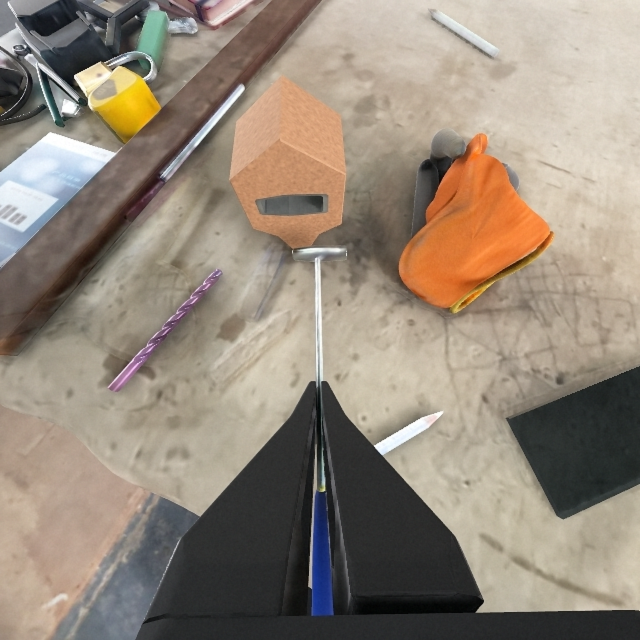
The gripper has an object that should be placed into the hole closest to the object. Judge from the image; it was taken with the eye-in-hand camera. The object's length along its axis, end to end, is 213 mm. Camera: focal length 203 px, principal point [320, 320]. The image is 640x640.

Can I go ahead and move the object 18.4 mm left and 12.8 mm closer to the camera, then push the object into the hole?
No. Swing the object's rear end 6° farther from the camera, pivoting on its leading end. Then make that move, and guide it straight in.
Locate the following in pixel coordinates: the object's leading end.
[319, 247]
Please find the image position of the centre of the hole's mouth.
[292, 205]
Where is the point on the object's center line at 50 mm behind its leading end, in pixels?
[321, 310]
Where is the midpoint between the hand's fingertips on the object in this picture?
[318, 390]
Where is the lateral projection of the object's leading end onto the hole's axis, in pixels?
[292, 234]
